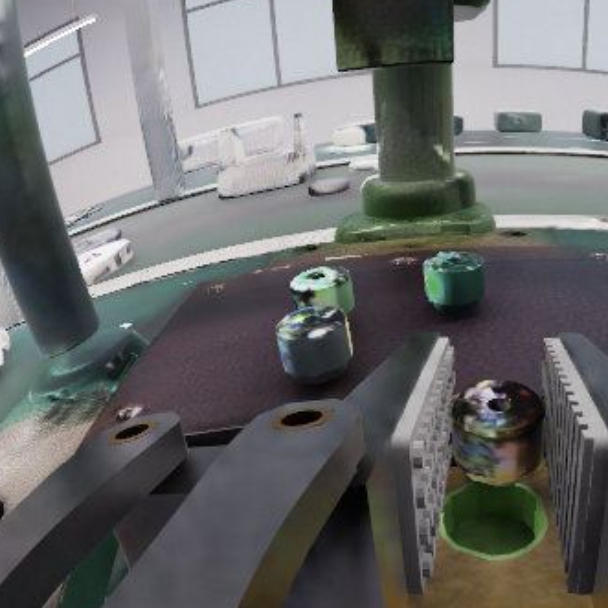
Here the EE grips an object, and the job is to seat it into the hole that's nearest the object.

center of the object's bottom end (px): (497, 466)
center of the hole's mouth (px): (492, 516)
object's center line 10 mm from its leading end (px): (498, 430)
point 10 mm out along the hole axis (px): (493, 481)
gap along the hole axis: 0.42 cm
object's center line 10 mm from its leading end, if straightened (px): (498, 430)
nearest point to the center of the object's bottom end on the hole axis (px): (493, 501)
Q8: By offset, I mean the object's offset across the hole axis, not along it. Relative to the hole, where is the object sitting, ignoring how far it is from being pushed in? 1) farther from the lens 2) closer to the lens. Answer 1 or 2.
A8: 1
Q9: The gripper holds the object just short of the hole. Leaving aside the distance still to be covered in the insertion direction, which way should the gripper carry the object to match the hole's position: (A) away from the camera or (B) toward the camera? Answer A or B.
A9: B
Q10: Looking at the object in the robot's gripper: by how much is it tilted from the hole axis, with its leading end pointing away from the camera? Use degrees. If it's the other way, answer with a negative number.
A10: 1
